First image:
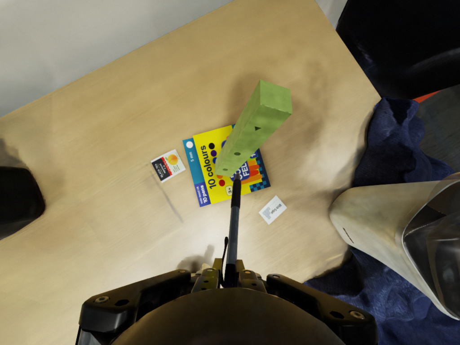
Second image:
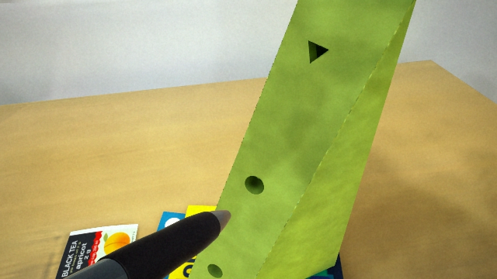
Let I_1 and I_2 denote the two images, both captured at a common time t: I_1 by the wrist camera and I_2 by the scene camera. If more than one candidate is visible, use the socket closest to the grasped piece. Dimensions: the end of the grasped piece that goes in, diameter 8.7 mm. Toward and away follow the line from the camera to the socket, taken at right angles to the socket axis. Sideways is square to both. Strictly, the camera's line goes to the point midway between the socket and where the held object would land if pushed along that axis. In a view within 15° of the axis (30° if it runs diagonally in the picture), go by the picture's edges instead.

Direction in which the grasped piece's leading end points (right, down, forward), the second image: [0.38, -0.03, 0.92]
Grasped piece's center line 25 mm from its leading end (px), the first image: (236, 188)
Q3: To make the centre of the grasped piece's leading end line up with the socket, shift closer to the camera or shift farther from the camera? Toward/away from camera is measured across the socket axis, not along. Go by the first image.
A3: Farther
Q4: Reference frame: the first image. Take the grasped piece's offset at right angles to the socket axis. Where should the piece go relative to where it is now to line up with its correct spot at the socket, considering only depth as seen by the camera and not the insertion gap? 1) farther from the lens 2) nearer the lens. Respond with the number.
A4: 1
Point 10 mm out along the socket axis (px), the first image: (237, 160)
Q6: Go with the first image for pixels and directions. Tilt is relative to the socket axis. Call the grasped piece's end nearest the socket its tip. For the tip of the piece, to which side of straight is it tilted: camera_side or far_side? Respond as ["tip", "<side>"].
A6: ["tip", "far_side"]
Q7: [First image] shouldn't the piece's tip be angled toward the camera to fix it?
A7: yes
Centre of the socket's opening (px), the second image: (254, 185)
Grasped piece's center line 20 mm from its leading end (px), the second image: (196, 232)
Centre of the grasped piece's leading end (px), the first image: (237, 173)
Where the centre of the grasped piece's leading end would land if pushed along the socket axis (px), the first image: (238, 152)
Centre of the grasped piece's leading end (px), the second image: (226, 215)
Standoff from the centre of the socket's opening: 32.4 mm
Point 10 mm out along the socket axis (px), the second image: (245, 196)
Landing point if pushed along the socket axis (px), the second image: (259, 175)
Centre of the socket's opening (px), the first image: (237, 153)
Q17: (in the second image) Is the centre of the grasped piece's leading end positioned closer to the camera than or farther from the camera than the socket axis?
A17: Closer
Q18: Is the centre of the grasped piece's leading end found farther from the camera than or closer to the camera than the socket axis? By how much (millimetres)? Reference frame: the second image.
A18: 5.9 mm closer
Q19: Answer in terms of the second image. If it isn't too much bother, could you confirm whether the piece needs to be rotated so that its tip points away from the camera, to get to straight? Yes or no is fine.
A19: No
